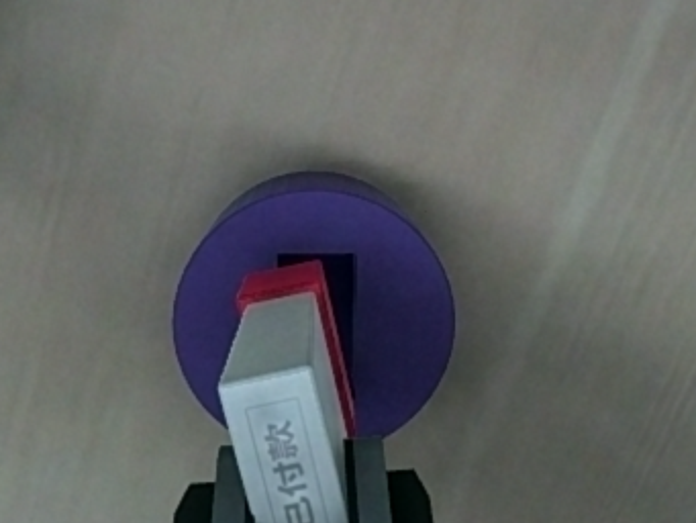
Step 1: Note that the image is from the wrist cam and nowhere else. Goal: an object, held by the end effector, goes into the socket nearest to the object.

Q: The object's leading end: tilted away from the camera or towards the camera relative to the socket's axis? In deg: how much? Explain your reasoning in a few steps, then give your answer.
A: If it were straight, the object would be seen about 20° from end-on
It's seen about 19° from end-on
Its rear end leans 20 - 19 = 1° towards the camera, so its leading end points away from the camera
Answer: Away, 1°
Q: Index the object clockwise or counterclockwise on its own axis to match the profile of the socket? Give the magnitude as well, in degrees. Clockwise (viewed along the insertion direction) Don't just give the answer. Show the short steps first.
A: Across its leading end, its midline runs from (263, 348) to (337, 333)
Matched to the socket, that would run from (262, 341) to (338, 340)
So it's rolled about 12° counterclockwise
Answer: Clockwise, 12°
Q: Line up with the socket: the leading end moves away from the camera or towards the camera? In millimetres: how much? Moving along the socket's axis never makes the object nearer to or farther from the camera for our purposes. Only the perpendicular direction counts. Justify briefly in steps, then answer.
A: Leading end at (300, 341), socket at (316, 329)
Gap along the axis ≈ 13.9 mm
Pushed straight in, it lands at (300, 322)
Its miss has a component of 6.7 px towards the camera
Scale that way ≈ 3.64 px/mm
Offset = 6.7 / 3.64 = 1.8 mm
Answer: Away, 1.8 mm
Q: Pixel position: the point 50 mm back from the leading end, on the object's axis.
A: (293, 431)
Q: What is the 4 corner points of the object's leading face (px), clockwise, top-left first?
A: (244, 274), (320, 258), (353, 404), (280, 419)
